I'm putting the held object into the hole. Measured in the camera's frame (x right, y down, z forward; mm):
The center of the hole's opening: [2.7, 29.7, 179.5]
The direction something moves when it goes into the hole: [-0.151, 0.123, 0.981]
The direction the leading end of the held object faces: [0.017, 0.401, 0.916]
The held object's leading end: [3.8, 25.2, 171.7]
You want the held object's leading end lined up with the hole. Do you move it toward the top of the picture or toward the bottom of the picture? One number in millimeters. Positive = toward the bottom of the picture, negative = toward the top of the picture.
3.5
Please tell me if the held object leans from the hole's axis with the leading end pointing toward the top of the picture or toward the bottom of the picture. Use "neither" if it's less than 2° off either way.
Down
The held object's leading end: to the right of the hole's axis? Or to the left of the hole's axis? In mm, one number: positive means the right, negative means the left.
-0.2
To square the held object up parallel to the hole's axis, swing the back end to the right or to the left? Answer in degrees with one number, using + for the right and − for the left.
9
